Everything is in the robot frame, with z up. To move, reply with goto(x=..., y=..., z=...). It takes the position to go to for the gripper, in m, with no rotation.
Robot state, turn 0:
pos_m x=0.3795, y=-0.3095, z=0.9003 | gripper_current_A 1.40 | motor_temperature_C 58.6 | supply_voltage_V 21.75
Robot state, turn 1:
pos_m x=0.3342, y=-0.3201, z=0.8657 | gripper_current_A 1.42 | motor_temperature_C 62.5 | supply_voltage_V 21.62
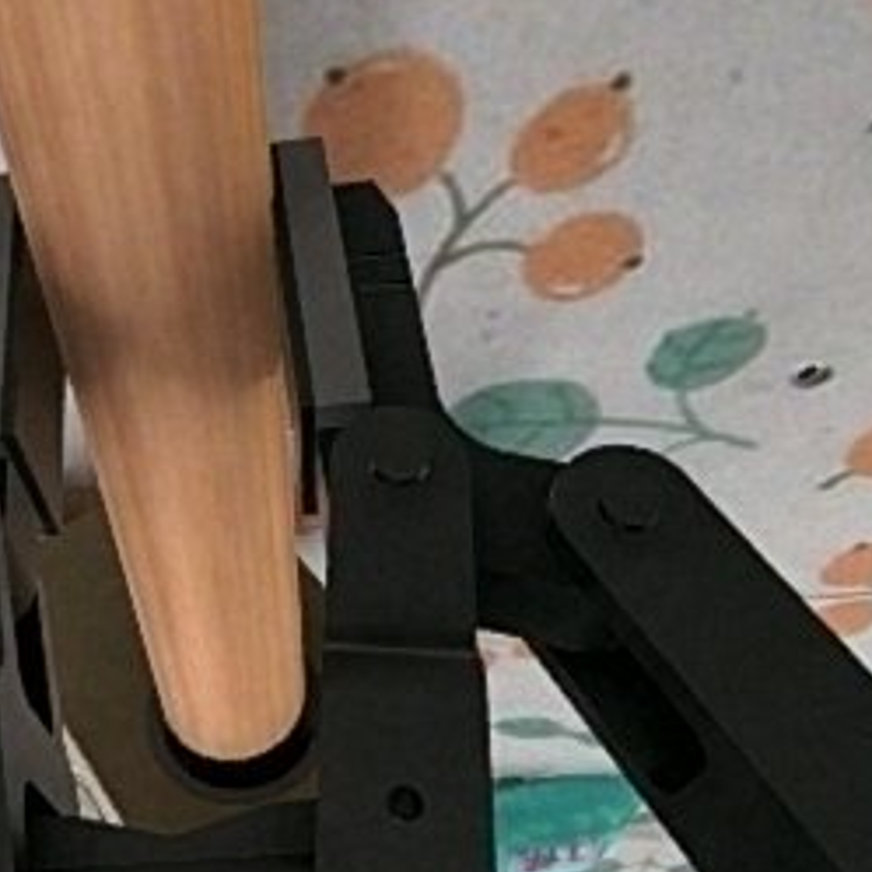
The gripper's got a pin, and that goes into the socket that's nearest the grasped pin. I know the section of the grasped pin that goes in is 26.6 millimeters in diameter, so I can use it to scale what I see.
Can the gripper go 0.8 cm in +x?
goto(x=0.3422, y=-0.3201, z=0.8657)
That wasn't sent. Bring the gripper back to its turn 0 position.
goto(x=0.3795, y=-0.3095, z=0.9003)
